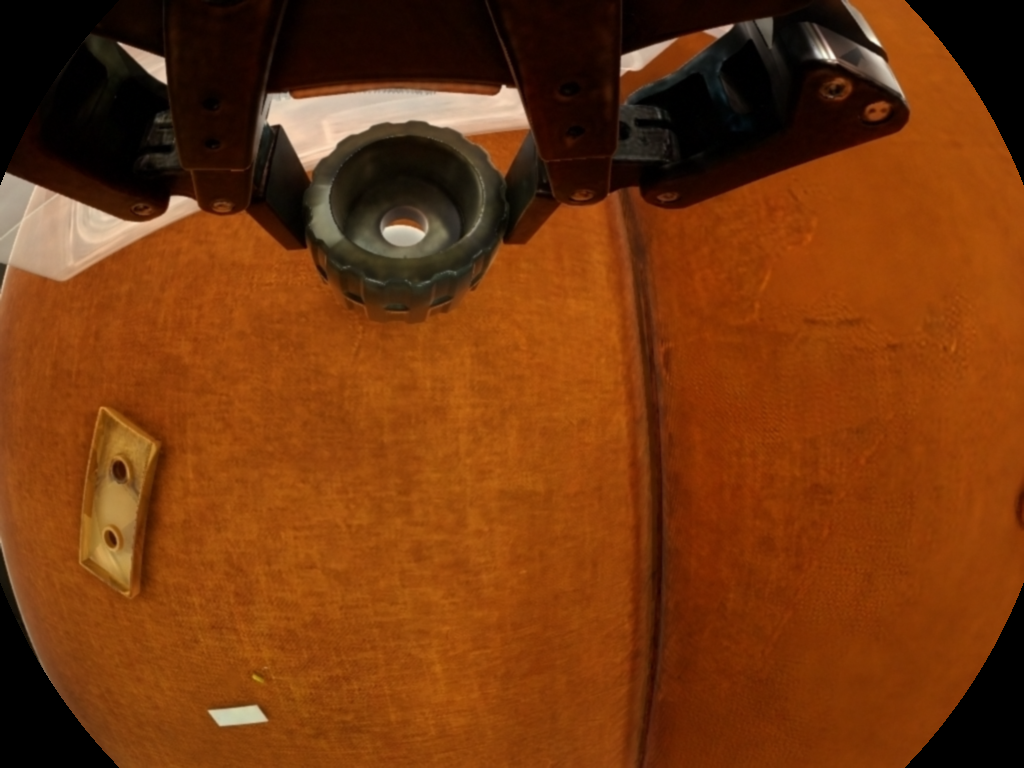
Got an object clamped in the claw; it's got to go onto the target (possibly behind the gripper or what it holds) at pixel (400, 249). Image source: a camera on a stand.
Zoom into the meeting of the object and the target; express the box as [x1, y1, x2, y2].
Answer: [280, 160, 560, 440]
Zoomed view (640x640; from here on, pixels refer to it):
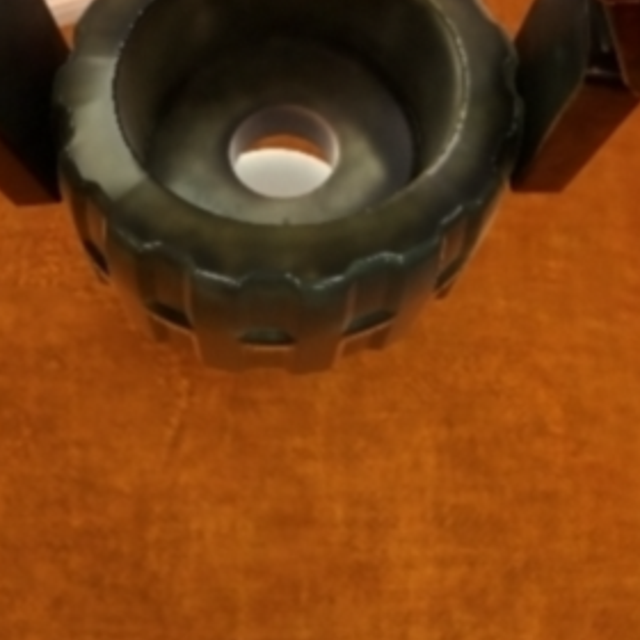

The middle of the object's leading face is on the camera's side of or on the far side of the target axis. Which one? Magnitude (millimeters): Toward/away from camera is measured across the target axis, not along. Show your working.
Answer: Lower end at x=281, y=181, target at x=275, y=205
Gap along the axis ≈ 12.6 mm
Pushed straight on, it lands at x=278, y=217
Its miss has a component of 12.1 px towards the camera
Scale that way ≈ 5.51 px/mm
Offset = 12.1 / 5.51 = 2.2 mm
So: 2.2 mm to the camera's side

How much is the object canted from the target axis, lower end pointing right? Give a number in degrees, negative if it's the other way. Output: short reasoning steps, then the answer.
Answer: Lower end at x=281, y=181
20 mm back along its center line: x=287, y=110
If it were straight, that would be at x=289, y=110
The difference has a component of 2.2 px left
At about 7.8 px/mm, that's 2.2 / 7.8 = 0.3 mm
Its top leans asin(0.3 / 20) = 1° that way, so its lower end points right
So: 1
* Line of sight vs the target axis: 26 deg
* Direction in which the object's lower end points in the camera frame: [-0.29, 0.10, 0.95]
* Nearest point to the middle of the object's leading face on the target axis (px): x=278, y=168
